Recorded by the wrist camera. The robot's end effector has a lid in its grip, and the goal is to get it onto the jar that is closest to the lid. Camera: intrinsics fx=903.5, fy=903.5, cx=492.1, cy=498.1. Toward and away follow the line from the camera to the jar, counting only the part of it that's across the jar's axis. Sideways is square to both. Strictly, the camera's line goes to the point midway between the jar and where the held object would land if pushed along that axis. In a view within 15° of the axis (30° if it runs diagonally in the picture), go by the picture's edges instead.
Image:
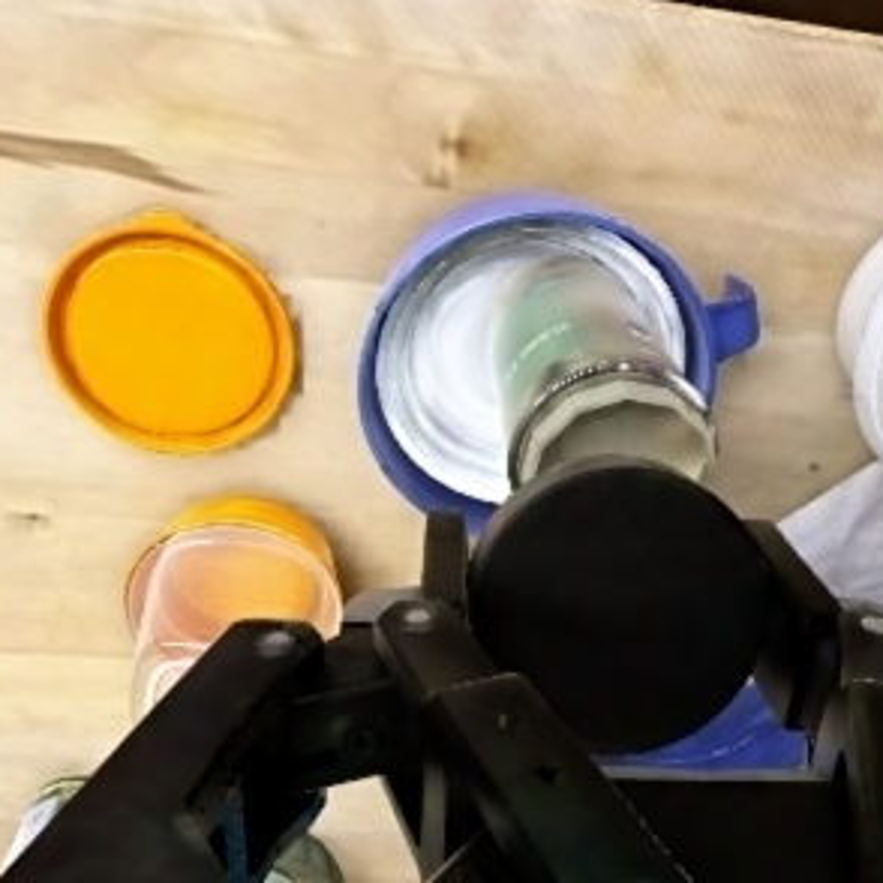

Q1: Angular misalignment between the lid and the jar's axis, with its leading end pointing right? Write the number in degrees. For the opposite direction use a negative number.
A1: -6

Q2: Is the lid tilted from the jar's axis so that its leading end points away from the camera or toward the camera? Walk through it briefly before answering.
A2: If it were straight, the lid would be seen about 38° from end-on
It's seen about 20° from end-on
Its tail end leans 38 - 20 = 18° toward the camera, so its leading end points away from the camera
Answer: Away

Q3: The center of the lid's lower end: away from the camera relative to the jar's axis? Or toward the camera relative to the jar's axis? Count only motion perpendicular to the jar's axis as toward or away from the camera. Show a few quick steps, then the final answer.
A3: Leading end at [606, 594], jar at [622, 483]
Gap along the axis ≈ 46.1 mm
Pushed straight on, it lands at [567, 468]
Its miss has a component of 33.2 px toward the camera
Scale that way ≈ 3.86 px/mm
Offset = 33.2 / 3.86 = 8.6 mm
Answer: Toward

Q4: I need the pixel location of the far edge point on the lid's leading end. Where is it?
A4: [657, 715]

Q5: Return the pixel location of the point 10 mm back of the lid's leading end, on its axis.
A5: [618, 612]

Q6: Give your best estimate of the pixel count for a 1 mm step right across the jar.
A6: 4.5

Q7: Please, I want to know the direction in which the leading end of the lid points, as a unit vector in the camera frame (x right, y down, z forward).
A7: [-0.06, -0.19, 0.98]

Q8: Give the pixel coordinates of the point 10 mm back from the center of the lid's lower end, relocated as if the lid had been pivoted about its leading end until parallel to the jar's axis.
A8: [618, 630]

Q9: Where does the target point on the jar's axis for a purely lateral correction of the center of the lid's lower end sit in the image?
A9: [675, 610]
